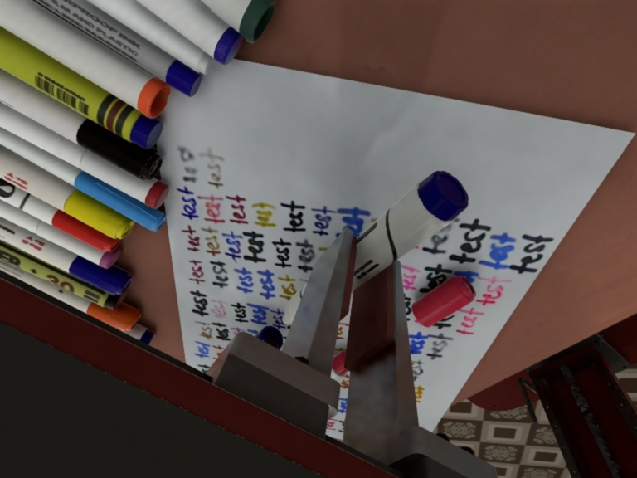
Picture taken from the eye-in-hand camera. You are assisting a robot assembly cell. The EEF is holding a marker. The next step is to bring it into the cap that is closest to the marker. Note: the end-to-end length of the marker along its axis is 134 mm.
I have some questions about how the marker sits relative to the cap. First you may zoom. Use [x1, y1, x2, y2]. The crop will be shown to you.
[220, 290, 320, 390]
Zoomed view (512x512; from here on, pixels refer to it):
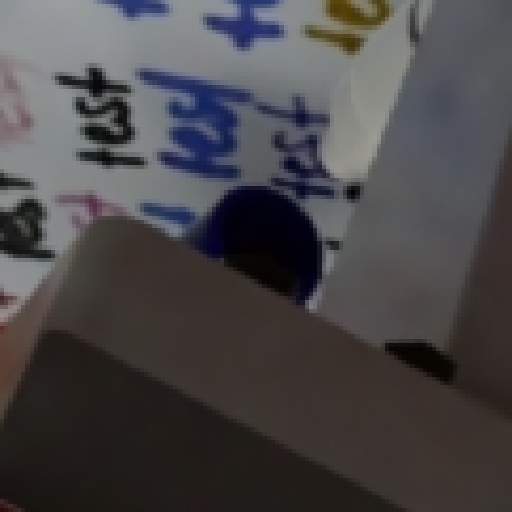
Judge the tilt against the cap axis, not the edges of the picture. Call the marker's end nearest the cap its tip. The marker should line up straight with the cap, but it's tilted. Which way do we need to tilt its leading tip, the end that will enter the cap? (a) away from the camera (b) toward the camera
b
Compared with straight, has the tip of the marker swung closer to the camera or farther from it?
farther
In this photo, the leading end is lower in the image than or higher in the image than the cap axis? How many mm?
higher, 3.0 mm
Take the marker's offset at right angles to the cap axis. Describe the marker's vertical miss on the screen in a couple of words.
Too far up
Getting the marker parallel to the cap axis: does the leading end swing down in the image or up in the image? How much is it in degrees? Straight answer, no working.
0°
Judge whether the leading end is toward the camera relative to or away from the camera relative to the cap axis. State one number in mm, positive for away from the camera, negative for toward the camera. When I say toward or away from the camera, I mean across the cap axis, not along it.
-1.9
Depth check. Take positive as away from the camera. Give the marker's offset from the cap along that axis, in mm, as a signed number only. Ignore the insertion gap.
-1.9
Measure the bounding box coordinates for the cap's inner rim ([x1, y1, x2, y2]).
[222, 193, 316, 298]
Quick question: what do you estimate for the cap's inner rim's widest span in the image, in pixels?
113 px
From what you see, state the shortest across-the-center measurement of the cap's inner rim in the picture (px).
86 px
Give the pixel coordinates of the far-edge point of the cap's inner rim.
(303, 218)
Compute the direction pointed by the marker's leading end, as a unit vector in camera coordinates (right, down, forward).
[-0.46, 0.48, 0.75]
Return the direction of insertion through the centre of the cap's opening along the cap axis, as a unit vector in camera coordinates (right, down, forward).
[-0.61, 0.58, 0.54]
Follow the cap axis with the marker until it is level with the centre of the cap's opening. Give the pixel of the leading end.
(245, 232)
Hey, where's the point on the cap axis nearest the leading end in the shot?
(346, 184)
